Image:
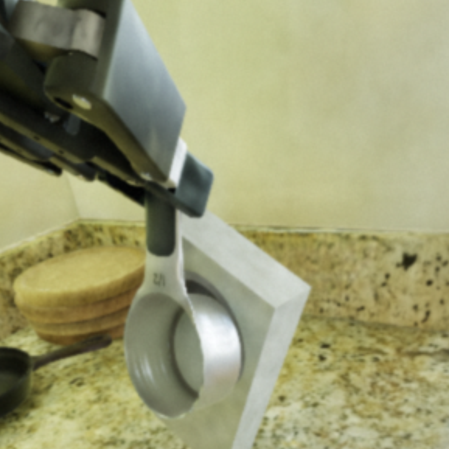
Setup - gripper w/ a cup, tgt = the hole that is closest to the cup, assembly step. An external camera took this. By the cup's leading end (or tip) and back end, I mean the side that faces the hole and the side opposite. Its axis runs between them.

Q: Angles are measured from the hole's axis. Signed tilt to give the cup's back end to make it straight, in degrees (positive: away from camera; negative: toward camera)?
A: +10°
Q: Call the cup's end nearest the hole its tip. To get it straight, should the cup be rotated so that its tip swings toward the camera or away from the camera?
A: Toward the camera
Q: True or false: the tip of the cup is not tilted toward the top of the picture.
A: True
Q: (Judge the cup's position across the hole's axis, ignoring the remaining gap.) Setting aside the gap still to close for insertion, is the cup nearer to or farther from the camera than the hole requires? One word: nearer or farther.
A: nearer
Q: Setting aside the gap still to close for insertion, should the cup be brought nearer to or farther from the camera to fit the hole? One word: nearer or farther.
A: farther
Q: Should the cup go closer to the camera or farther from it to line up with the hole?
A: Farther
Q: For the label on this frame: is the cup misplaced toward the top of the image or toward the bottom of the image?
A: Bottom
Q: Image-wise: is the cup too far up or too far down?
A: Too far down
